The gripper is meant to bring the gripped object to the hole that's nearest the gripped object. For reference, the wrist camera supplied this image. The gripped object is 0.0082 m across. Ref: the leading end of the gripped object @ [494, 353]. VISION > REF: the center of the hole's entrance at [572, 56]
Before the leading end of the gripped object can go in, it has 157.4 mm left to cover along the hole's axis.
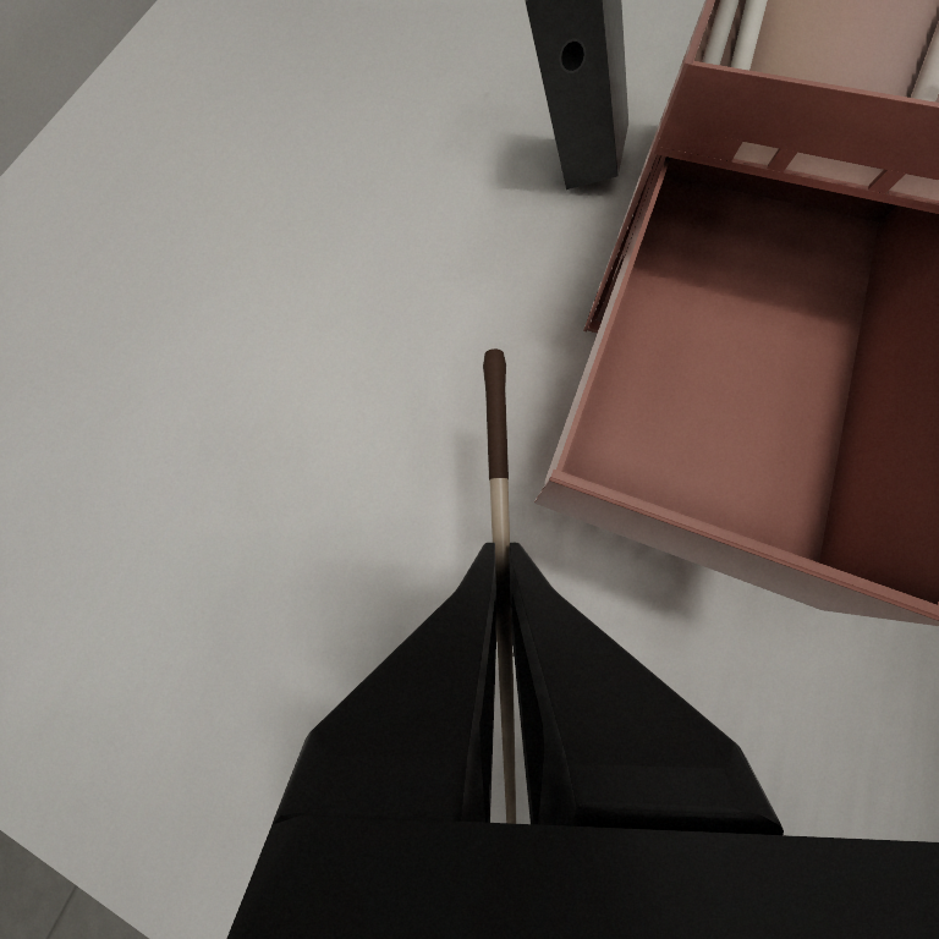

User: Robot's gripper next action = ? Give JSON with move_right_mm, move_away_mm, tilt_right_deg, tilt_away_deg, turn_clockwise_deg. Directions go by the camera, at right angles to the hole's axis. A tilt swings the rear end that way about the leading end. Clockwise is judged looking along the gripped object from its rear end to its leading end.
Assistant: {"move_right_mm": 0.2, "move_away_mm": 1.6, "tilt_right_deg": -15, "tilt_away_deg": -1, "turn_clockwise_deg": 0}
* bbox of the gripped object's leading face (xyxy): [484, 348, 504, 358]
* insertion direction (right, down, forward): [0.24, -0.94, 0.23]
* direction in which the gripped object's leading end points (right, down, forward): [-0.02, -0.98, 0.21]
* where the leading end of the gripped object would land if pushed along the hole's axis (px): [573, 51]
